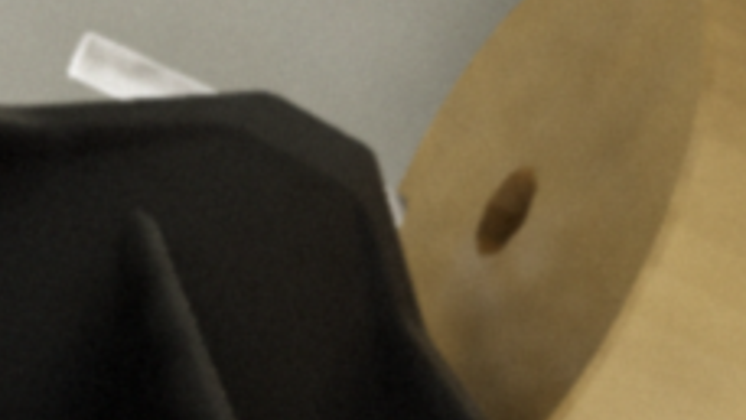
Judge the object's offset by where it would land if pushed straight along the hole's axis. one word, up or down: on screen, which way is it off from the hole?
down

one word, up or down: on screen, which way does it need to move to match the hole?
up

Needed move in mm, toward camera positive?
9.6 mm

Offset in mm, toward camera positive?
-9.6 mm

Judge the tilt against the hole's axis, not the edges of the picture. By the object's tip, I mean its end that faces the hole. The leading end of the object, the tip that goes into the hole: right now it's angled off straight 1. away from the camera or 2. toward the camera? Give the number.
1

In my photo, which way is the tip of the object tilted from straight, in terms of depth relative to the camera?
Away from the camera

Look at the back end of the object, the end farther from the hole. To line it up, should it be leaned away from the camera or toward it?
Away
